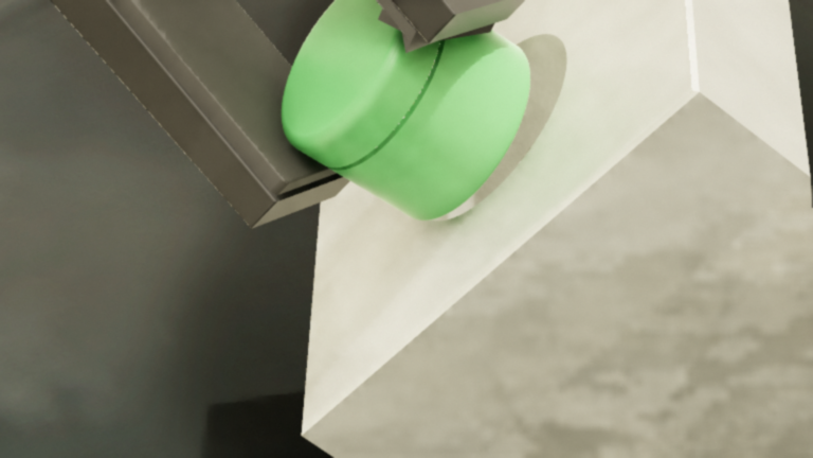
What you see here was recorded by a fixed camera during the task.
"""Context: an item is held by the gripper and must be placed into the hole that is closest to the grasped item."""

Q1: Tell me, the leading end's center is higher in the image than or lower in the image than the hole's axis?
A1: Lower
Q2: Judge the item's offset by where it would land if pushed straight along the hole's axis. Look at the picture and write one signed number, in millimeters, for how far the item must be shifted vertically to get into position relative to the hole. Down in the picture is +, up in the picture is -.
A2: -3 mm
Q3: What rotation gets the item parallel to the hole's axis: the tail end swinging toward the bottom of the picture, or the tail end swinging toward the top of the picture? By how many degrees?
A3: 4° up
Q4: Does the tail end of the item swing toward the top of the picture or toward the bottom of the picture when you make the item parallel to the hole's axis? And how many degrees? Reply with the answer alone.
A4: 4° up
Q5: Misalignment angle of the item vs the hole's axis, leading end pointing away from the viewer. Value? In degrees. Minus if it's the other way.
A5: 5
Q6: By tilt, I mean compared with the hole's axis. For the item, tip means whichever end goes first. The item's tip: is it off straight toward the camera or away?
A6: Away, by 5°.
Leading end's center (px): (464, 132)
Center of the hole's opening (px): (491, 126)
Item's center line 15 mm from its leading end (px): (392, 87)
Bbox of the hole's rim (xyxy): [417, 33, 566, 220]
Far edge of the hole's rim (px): (457, 102)
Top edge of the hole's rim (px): (557, 36)
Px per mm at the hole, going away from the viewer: 2.4
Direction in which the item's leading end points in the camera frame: [0.76, 0.46, 0.46]
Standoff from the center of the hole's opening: 3 mm
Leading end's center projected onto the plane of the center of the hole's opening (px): (479, 142)
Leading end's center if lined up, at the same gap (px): (476, 115)
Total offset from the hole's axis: 3 mm
